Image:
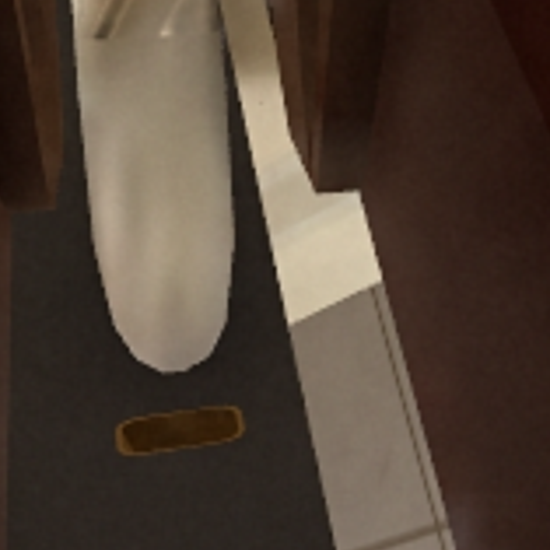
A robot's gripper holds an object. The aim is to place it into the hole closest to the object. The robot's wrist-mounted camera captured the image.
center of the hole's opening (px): [179, 430]
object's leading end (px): [173, 365]
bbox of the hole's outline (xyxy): [121, 408, 238, 452]
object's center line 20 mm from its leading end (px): [161, 208]
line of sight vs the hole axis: 14°
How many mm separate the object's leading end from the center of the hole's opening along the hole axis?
Can't tell exactly from nearly end-on: roughly 24 to 40 mm. A look from the side would settle it.
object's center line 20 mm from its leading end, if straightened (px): [140, 288]
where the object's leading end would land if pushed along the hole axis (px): [209, 450]
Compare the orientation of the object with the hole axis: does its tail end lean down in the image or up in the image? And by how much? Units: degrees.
18° up
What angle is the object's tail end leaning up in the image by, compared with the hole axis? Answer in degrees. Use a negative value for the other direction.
18
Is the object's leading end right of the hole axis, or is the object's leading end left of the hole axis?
right
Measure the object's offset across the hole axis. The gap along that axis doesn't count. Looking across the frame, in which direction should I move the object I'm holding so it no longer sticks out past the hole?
To the left.
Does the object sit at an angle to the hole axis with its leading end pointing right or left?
left
